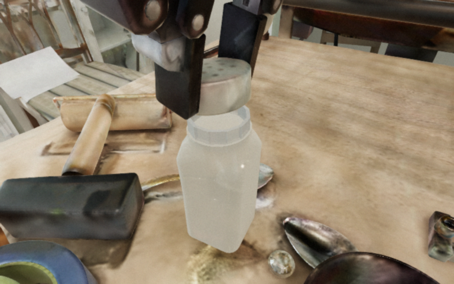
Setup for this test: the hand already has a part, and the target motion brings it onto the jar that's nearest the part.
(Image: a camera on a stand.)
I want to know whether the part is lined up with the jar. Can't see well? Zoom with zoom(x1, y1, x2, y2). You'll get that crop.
zoom(160, 30, 290, 160)
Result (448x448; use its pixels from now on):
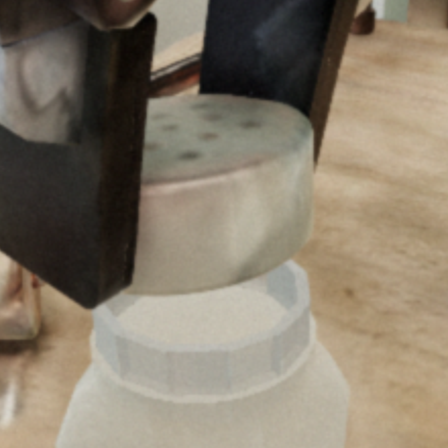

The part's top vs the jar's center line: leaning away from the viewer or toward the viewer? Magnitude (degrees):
4 degrees away
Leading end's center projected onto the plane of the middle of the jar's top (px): [185, 292]

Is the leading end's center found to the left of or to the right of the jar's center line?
Left
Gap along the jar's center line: 10.3 mm
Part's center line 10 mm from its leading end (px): [175, 171]
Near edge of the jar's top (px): [205, 353]
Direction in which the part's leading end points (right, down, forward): [0.07, 0.82, 0.56]
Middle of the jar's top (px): [201, 287]
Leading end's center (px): [182, 234]

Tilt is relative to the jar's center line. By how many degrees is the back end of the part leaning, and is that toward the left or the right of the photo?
3°, toward the left.

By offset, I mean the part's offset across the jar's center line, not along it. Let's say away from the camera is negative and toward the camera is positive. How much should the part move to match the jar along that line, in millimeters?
-1.1 mm

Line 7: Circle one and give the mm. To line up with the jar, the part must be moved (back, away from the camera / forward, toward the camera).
Back, away from the camera, 1.1 mm
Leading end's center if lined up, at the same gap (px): [198, 230]
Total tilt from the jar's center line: 5 degrees
